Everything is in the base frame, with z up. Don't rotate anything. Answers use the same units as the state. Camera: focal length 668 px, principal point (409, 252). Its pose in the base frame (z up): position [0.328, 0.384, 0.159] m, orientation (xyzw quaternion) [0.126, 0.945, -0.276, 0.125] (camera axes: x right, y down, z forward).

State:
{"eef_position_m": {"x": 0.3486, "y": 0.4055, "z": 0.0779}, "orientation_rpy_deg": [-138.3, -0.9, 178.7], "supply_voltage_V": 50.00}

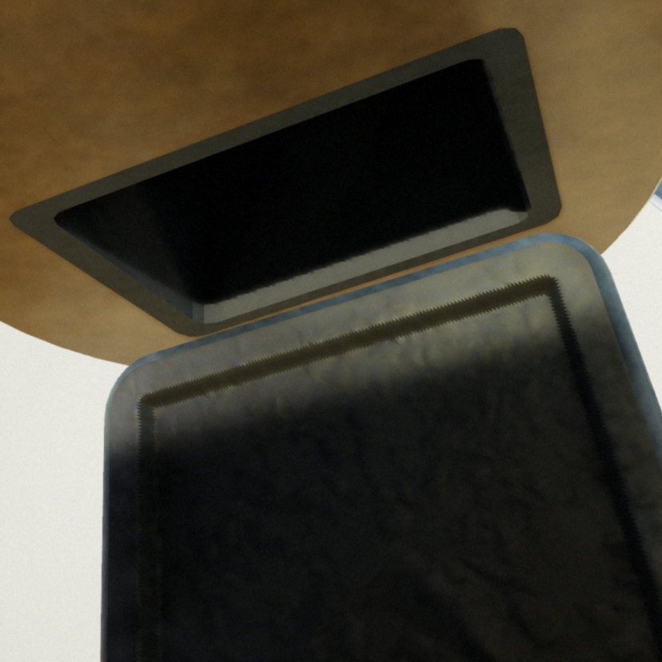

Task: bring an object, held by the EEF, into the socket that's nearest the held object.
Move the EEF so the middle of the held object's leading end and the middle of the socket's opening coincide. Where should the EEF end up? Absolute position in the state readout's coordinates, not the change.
{"x": 0.3540, "y": 0.3879, "z": 0.0795}
